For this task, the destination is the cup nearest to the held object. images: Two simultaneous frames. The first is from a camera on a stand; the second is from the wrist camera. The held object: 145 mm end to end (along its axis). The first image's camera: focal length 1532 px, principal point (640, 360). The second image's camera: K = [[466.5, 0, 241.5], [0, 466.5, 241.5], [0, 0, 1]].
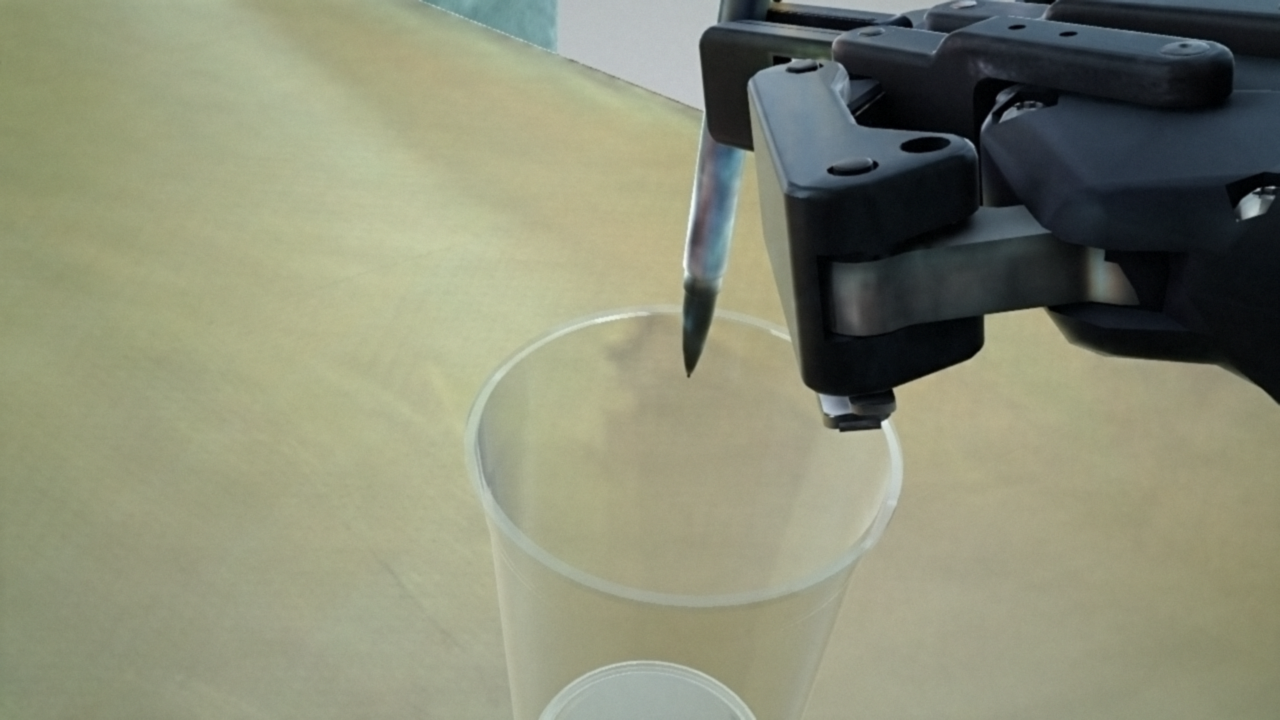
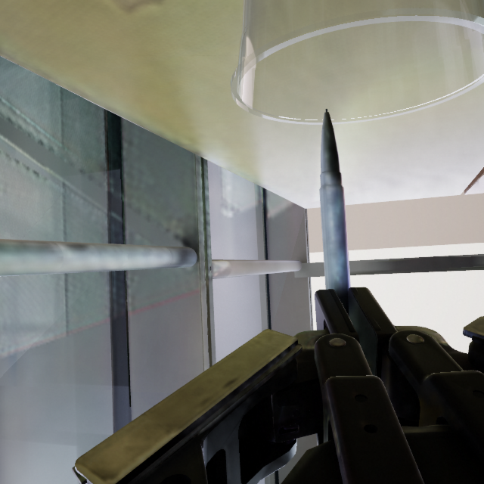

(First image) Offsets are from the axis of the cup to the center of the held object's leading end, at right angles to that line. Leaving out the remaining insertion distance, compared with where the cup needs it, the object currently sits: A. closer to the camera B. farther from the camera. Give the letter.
B

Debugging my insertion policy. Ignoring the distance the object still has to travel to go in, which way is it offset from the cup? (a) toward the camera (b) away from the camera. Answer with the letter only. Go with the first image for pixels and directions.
b

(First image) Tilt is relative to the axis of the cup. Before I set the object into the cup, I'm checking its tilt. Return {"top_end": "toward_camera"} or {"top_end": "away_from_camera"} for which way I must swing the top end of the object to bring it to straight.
{"top_end": "away_from_camera"}

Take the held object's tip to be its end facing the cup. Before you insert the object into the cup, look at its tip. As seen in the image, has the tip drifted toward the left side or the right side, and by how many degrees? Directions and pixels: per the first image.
The left side, 2 degrees

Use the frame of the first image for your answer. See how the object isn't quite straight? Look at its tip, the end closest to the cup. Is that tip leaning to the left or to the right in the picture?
Left

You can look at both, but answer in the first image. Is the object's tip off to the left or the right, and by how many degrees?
The left, 2°
